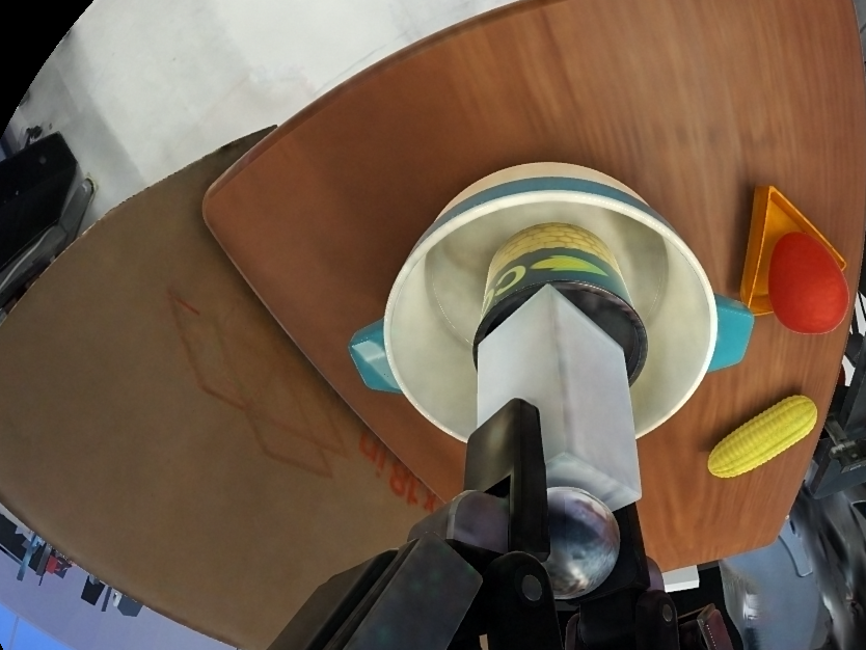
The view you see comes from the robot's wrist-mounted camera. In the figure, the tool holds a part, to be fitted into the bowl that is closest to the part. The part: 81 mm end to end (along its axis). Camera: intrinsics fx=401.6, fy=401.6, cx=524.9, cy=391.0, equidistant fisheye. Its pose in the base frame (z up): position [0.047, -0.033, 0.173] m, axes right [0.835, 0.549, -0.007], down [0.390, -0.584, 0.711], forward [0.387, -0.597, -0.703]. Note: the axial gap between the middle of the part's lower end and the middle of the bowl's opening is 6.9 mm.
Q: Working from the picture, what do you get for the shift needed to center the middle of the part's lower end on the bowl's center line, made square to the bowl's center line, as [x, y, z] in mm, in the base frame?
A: [8.2, -10.1, 0.0]
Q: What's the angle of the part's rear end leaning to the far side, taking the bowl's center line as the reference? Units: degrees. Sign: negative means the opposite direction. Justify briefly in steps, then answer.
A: If it were straight, the part would be seen about 39° from end-on
It's seen about 40° from end-on
Its rear end leans 40 - 39 = 1° to the far side, so its leading end points to the near side
=> +1
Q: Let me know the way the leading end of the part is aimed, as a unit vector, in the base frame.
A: [-0.01, 0.01, -1.00]
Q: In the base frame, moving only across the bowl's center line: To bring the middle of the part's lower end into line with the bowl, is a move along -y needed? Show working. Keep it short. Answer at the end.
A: Move right ≈ 0.1 mm, along [0.78, 0.63, 0.00]
Move to the far side ≈ 13.0 mm, along [0.63, -0.78, 0.00]
y: 0.1 × 0.63 + 13.0 × -0.78 = -10.1 mm
=> Yes
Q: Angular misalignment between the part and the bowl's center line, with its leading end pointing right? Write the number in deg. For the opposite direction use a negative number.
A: 0
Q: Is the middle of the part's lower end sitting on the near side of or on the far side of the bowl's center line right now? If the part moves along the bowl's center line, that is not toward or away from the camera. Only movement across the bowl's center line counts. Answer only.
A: Near side
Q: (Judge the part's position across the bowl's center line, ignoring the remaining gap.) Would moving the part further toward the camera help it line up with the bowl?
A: No
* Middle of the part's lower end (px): [551, 345]
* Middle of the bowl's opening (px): [552, 361]
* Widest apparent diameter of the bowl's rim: 321 px
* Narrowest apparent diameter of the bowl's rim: 254 px
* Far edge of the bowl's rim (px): [558, 456]
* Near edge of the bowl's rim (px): [540, 201]
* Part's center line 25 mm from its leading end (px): [555, 401]
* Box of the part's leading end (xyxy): [476, 281, 624, 396]
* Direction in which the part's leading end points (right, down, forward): [0.01, -0.72, 0.69]
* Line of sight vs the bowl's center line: 41°
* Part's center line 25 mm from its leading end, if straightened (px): [555, 400]
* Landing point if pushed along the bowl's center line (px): [550, 333]
